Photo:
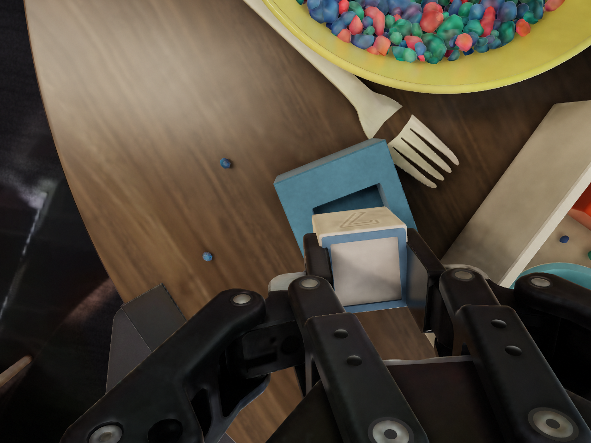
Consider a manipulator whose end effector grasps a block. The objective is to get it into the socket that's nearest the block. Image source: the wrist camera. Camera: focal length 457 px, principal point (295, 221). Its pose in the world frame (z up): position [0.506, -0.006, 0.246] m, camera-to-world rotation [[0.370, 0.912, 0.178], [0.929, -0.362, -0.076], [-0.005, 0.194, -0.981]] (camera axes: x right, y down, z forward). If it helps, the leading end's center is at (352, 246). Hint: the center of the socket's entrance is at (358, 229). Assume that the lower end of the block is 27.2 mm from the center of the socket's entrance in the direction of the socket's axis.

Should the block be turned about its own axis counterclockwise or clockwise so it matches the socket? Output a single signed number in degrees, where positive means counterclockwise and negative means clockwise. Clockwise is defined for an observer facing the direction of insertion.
15

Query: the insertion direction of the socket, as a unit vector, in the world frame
[0.00, 0.00, -1.00]

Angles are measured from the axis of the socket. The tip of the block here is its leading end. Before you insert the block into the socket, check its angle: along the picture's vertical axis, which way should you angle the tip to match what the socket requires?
Down

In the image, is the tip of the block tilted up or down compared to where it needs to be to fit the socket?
up

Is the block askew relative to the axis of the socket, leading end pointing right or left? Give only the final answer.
left

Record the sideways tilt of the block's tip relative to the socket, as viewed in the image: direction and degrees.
Left, 3°

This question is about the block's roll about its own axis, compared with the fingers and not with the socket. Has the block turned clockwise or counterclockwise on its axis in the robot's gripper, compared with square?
counterclockwise

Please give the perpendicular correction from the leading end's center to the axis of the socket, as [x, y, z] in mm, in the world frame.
[1.2, 6.0, 0.0]

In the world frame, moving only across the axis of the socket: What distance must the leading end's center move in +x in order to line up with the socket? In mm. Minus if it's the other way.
1.2

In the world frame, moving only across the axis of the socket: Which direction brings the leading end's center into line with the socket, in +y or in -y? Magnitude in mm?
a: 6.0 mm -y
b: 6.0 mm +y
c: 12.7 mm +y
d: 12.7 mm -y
b

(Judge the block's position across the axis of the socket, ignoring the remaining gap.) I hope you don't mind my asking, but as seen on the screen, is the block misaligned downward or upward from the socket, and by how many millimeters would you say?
Downward, 1.1 mm

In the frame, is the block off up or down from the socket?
down

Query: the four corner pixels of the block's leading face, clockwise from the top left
(311, 214), (386, 205), (391, 276), (318, 285)

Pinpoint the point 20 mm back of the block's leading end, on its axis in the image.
(361, 262)

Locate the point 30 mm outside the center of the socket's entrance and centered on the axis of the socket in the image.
(368, 245)

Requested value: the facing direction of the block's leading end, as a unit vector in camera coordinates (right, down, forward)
[-0.06, -0.24, 0.97]

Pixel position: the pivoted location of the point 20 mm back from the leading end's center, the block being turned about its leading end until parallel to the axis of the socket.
(358, 259)

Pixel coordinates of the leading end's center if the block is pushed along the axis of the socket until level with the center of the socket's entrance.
(345, 231)

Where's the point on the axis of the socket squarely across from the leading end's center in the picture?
(367, 243)
